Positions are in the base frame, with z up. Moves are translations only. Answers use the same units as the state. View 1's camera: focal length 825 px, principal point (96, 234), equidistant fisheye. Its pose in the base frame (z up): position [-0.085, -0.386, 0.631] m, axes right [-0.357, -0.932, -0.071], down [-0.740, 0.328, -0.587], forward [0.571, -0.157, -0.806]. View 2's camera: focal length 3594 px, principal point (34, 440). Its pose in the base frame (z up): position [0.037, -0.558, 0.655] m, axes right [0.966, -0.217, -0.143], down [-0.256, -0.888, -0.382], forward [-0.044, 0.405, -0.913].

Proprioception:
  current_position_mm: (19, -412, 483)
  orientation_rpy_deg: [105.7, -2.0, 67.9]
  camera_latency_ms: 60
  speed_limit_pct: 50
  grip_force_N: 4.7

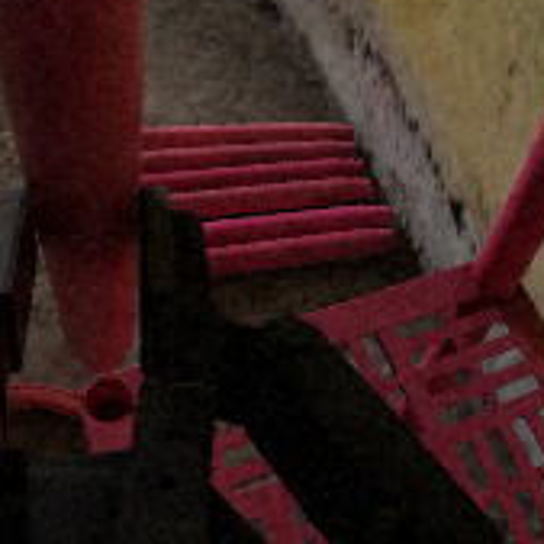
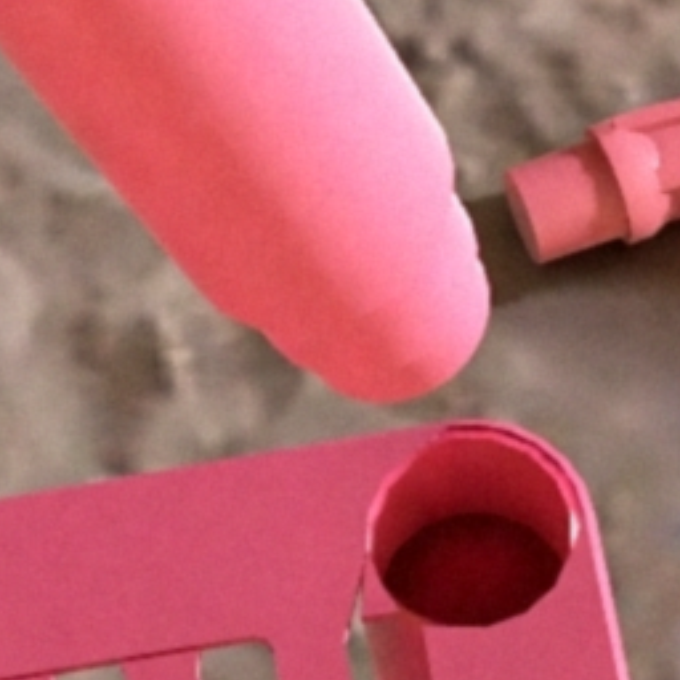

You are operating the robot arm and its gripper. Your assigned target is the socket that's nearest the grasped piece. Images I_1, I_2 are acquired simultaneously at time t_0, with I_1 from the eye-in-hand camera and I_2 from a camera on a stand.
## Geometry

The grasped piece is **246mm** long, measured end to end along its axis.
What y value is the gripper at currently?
-412
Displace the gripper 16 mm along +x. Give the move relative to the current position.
(16, 0, 0)
